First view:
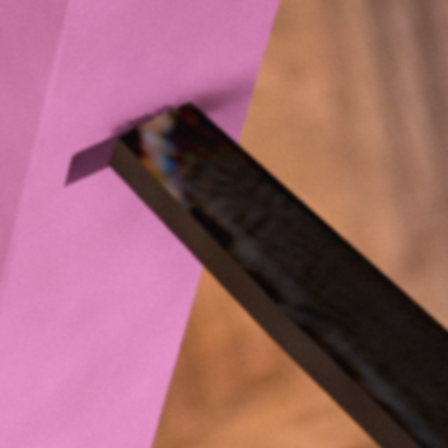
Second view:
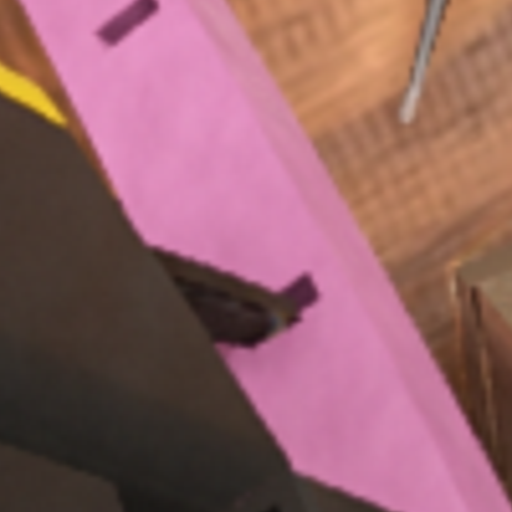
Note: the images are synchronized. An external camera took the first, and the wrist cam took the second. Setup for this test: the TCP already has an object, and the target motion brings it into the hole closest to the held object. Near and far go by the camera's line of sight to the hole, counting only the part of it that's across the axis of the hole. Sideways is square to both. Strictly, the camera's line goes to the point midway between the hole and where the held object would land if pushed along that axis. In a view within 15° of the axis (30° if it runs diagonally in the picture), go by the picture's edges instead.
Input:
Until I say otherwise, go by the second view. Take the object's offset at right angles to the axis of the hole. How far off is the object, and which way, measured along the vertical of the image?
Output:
2.5 mm toward the bottom
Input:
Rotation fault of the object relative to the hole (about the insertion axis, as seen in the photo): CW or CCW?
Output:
CW
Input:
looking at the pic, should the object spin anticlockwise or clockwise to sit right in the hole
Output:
anticlockwise
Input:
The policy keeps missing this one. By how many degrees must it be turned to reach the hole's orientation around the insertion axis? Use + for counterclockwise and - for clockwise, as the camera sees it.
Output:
8°
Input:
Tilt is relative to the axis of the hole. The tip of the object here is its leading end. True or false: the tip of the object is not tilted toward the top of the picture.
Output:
False
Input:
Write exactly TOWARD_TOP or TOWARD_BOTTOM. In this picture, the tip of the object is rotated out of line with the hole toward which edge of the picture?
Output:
TOWARD_TOP
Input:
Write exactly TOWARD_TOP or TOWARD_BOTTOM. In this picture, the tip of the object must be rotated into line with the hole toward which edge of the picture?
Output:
TOWARD_BOTTOM
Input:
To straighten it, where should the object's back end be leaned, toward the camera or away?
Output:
It should be leaned toward the camera.
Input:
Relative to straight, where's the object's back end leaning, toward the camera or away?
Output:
It's leaning away from the camera.
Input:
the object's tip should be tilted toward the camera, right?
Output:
no
